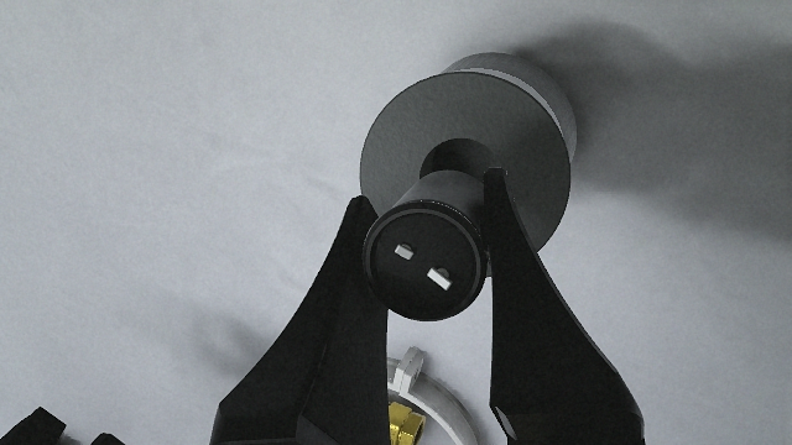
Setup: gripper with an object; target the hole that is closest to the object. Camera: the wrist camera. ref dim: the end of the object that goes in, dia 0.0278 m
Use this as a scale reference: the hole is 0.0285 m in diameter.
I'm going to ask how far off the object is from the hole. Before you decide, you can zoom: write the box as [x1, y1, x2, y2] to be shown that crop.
[360, 100, 580, 320]
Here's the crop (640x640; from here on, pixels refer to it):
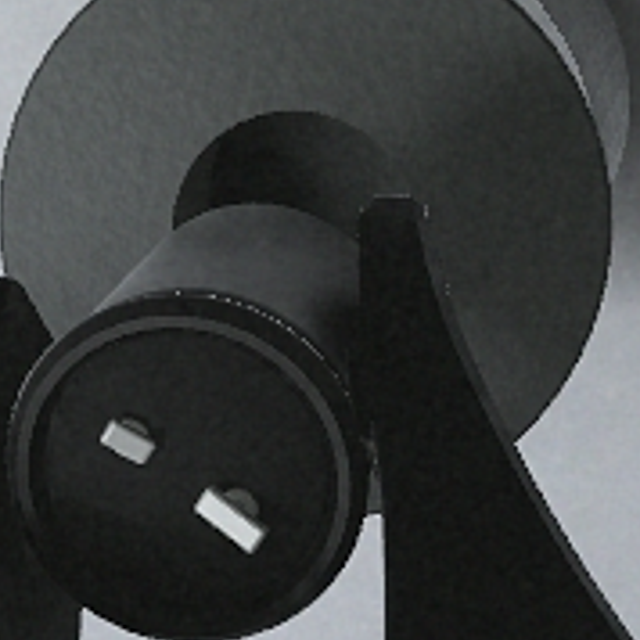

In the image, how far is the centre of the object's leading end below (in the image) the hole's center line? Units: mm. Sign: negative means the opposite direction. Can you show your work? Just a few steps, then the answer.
Leading end at [261, 336], hole at [293, 233]
Gap along the axis ≈ 29.6 mm
Pushed straight in, it lands at [295, 272]
Its miss has a component of 38.6 px down in the image
Scale that way ≈ 8.43 px/mm
Offset = 38.6 / 8.43 = 4.6 mm
Answer: 4.6

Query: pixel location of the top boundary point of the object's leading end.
[264, 201]

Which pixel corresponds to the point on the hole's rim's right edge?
[417, 239]

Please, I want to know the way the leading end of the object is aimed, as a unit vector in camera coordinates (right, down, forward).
[0.23, -0.26, 0.94]

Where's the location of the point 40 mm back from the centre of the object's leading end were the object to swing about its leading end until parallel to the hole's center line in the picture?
[193, 462]

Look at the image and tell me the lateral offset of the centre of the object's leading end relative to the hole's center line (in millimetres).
4.6 mm
